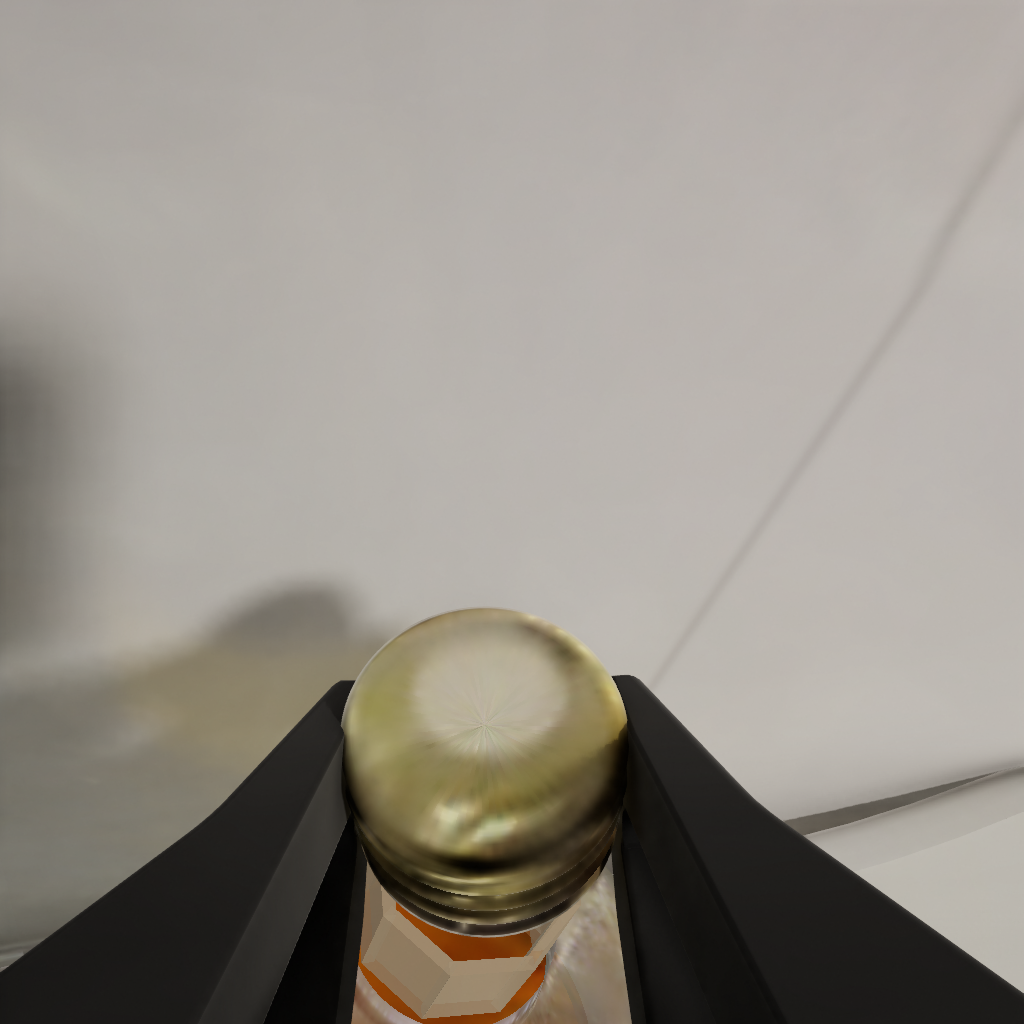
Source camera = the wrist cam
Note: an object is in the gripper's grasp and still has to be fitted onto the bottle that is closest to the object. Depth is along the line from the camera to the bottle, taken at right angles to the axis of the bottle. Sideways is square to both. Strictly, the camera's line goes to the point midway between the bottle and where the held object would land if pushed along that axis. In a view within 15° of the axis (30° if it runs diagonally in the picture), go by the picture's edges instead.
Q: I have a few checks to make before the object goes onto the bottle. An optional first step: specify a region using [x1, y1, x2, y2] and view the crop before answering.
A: [270, 550, 730, 1010]
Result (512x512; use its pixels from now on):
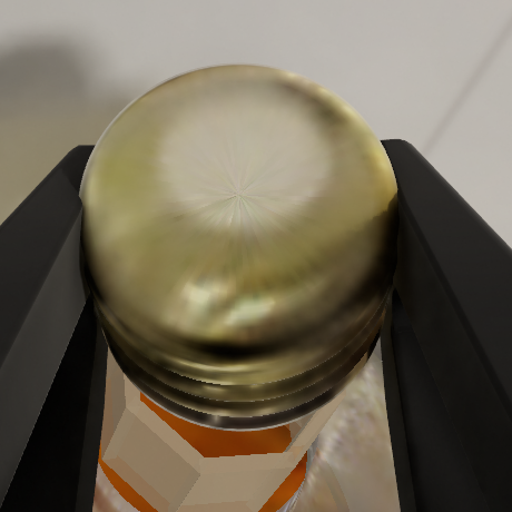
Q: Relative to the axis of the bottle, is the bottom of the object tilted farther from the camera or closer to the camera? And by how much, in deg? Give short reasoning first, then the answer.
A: Bottom at (242, 278)
10 mm back along its center line: (243, 238)
If it were straight, that would be at (269, 229)
The difference has a component of 18.5 px closer to the camera
At about 9.47 px/mm, that's 18.5 / 9.47 = 2.0 mm
Its top leans asin(2.0 / 10) = 12° that way, so its bottom points farther from the camera
Answer: 12 deg farther
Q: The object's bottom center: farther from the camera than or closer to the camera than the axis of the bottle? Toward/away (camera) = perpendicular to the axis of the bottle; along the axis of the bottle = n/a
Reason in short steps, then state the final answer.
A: Bottom at (242, 278), bottle at (234, 355)
Gap along the axis ≈ 4.5 mm
Pushed straight on, it lands at (232, 298)
Its miss has a component of 47.6 px farther from the camera
Scale that way ≈ 9.29 px/mm
Offset = 47.6 / 9.29 = 5.1 mm
Answer: farther
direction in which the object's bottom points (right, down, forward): [-0.03, 0.59, 0.80]
